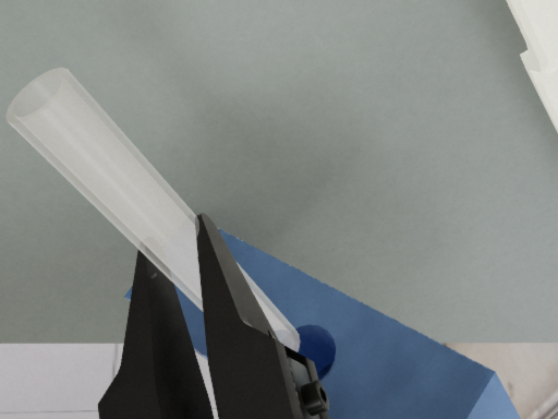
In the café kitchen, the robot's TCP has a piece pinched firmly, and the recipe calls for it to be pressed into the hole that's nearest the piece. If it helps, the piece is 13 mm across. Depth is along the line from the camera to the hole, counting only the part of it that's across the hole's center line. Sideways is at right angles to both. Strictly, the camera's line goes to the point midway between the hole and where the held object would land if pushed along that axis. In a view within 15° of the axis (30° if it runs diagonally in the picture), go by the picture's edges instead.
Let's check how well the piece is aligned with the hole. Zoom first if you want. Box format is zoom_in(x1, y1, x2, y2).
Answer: zoom_in(200, 259, 360, 419)
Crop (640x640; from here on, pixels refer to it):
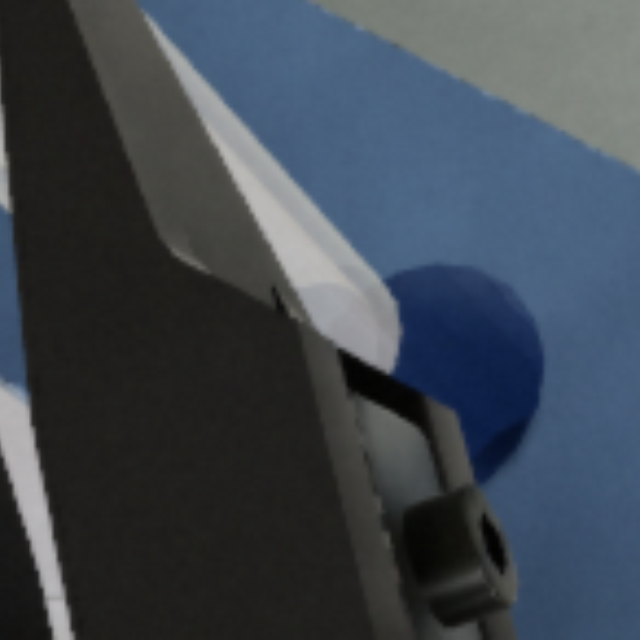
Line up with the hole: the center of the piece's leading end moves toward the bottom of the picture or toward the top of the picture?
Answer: Up
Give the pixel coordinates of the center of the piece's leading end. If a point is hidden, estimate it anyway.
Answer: (306, 353)
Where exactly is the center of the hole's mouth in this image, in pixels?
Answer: (419, 385)
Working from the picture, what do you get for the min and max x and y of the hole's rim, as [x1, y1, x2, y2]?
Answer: [299, 263, 542, 515]
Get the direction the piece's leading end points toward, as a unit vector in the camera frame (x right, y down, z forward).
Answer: [0.44, 0.61, 0.66]
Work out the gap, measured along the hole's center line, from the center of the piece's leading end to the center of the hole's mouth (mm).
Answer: 11.6 mm
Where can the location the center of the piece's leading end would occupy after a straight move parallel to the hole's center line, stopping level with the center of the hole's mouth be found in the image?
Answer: (385, 426)
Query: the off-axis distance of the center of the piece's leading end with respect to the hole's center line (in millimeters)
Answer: 3.5 mm
